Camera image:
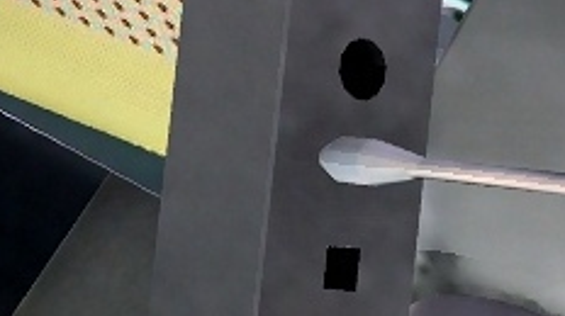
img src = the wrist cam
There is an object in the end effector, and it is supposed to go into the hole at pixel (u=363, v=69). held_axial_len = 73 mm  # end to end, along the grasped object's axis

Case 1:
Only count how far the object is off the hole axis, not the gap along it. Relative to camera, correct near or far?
Far
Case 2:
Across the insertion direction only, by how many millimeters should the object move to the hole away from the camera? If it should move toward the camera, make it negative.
+6.0 mm
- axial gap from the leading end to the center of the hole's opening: 1.7 mm
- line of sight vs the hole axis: 42 deg
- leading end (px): x=327, y=157
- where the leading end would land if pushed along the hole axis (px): x=316, y=157
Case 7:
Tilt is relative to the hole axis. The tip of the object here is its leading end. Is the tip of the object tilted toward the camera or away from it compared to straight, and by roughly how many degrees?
Away from the camera, 2°
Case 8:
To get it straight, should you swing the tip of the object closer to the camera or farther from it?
closer
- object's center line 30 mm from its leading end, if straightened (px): x=555, y=165
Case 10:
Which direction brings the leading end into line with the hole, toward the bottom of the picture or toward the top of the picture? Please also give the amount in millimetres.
up, 8.7 mm
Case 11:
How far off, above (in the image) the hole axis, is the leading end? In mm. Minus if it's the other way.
-8.7
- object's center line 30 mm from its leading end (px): x=547, y=182
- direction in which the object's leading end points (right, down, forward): [-0.71, -0.09, 0.70]
